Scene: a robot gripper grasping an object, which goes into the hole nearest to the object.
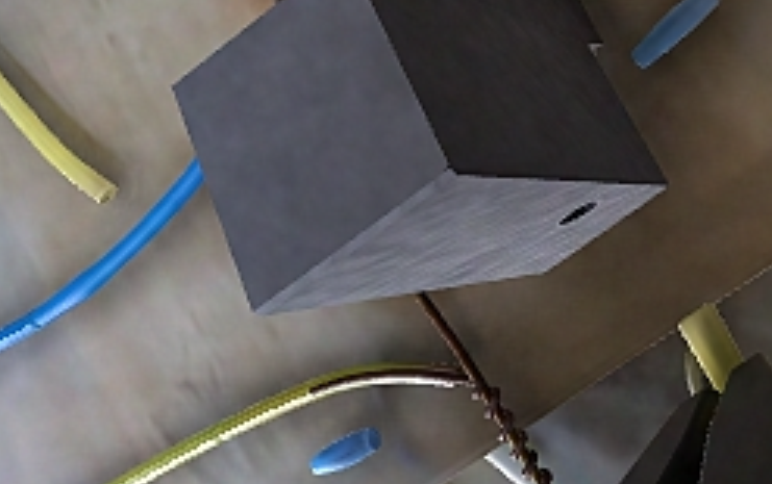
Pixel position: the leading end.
(694, 312)
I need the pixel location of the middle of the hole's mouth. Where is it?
(579, 212)
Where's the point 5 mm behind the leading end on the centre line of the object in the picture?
(718, 354)
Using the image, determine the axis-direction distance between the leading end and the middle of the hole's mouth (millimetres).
17.0
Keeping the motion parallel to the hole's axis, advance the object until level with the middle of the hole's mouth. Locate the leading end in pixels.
(621, 181)
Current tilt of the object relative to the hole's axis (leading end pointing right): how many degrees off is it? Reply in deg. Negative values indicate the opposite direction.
0
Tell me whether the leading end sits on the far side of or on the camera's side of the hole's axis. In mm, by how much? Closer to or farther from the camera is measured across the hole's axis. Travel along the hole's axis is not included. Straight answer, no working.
3.3 mm to the camera's side
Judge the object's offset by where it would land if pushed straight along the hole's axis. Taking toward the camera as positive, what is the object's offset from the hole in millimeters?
3.3 mm
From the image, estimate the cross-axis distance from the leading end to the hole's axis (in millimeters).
6.9
